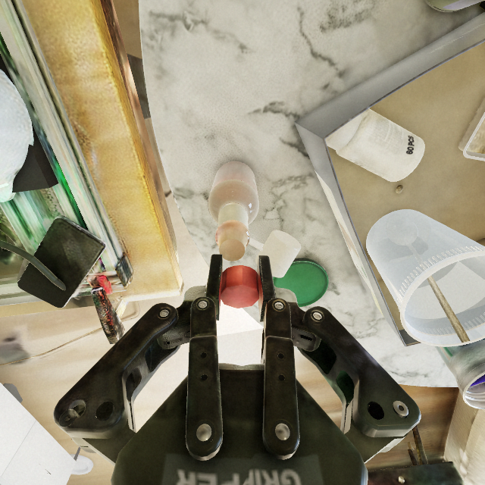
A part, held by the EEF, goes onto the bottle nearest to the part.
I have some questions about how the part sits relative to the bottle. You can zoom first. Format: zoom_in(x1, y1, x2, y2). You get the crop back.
zoom_in(200, 220, 300, 320)
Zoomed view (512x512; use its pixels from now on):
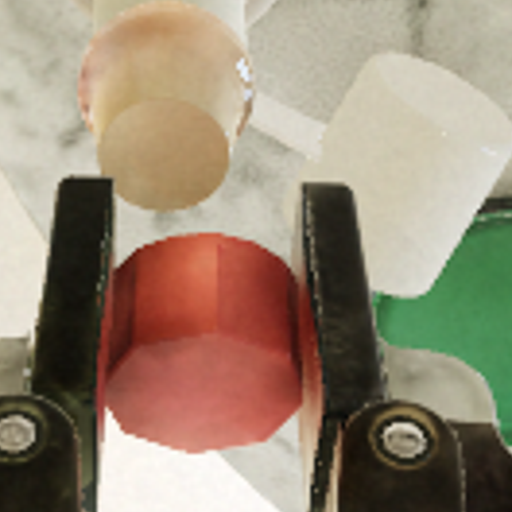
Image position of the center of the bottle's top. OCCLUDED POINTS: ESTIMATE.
(164, 156)
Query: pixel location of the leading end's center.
(202, 298)
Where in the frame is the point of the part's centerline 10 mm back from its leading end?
(202, 364)
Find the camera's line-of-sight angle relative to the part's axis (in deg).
51°
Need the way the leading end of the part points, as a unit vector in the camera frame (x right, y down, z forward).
[0.00, -0.68, 0.73]
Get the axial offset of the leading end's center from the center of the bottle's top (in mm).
21.9 mm
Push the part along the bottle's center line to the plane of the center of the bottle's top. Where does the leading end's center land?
(202, 205)
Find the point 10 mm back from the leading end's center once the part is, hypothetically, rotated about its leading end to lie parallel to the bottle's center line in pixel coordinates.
(203, 348)
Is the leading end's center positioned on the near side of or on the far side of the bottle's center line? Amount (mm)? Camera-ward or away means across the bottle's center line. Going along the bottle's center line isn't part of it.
far side, 7.6 mm
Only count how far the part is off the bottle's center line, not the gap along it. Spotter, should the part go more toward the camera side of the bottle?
Yes
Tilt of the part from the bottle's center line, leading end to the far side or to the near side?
near side
